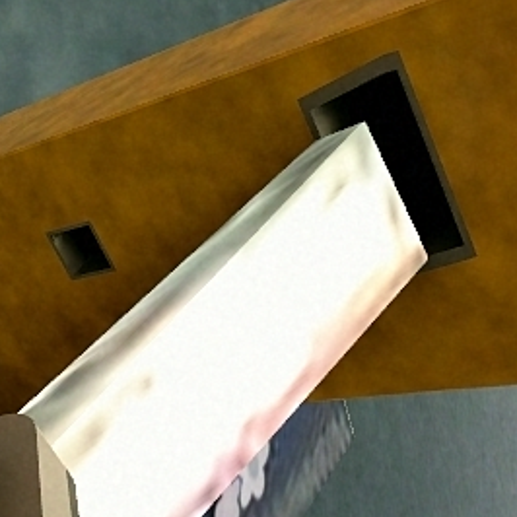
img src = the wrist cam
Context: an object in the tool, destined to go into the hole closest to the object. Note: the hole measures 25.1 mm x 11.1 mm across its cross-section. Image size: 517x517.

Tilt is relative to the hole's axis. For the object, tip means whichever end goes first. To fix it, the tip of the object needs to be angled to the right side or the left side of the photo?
It needs to be angled to the left side.
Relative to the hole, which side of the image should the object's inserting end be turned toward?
Left
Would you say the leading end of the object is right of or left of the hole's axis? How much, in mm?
Left, 0.4 mm
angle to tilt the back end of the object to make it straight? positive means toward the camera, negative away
+18°
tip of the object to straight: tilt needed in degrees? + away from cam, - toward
+18°
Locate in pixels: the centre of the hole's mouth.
(386, 176)
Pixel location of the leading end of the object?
(374, 193)
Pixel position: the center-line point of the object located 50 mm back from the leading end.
(87, 489)
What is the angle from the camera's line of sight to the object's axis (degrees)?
51°
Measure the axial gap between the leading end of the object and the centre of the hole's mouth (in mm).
5.1 mm
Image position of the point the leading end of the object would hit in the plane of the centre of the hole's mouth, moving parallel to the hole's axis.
(384, 173)
